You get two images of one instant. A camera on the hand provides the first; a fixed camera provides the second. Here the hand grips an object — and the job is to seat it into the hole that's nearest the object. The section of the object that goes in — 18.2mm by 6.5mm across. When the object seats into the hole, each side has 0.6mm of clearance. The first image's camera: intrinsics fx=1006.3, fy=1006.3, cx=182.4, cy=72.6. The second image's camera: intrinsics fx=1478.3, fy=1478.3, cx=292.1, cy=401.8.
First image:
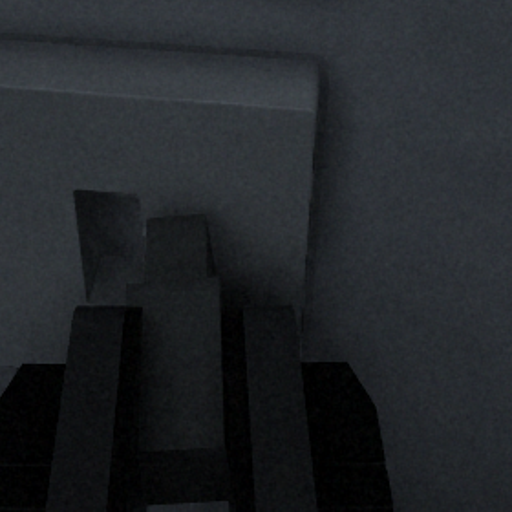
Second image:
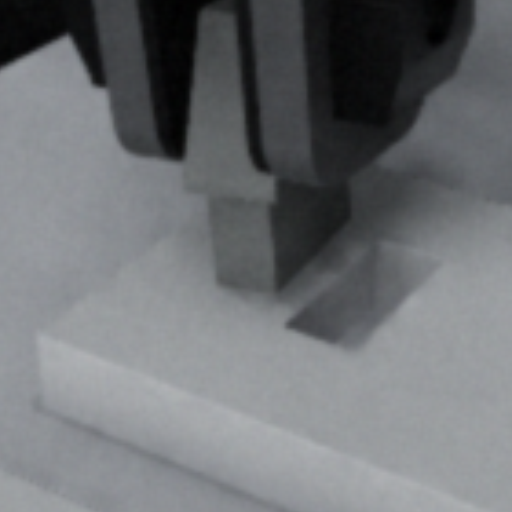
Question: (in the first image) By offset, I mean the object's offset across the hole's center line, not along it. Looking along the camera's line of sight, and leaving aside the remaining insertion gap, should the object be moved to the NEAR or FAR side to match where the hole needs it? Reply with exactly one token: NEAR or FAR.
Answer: FAR
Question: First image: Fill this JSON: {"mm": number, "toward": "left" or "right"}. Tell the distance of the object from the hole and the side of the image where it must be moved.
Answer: {"mm": 9.0, "toward": "left"}
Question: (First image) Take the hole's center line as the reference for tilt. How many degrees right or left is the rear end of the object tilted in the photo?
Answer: 8° right.
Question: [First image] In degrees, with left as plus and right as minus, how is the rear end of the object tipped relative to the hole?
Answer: -8°
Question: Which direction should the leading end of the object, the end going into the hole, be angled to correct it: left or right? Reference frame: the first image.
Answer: right
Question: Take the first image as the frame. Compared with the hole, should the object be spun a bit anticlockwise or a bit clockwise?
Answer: clockwise
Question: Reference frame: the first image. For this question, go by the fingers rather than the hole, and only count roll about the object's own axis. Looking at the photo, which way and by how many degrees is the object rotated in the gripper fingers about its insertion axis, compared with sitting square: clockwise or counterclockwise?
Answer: counterclockwise, 6°
